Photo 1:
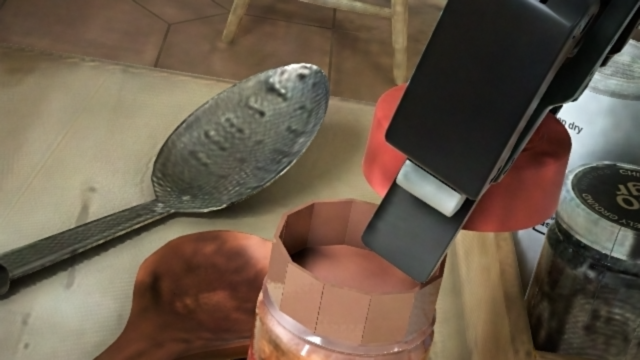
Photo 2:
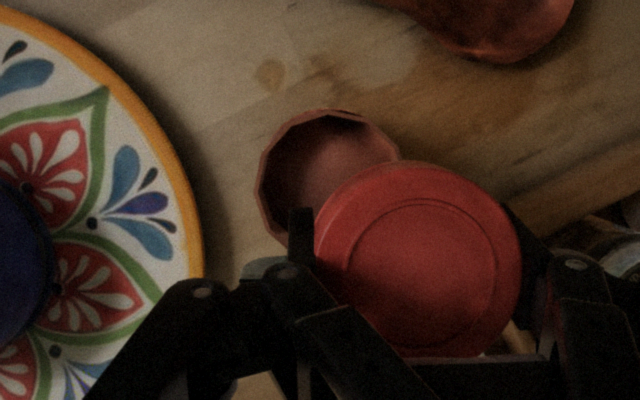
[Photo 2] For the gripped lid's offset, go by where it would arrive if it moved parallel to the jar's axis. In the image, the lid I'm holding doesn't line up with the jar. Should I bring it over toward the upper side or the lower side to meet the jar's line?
upper
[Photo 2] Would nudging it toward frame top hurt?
No
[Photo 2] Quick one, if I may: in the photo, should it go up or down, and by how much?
Up, 17.6 mm
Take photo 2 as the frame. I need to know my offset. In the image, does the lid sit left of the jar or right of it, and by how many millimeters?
Right of it, 20.3 mm
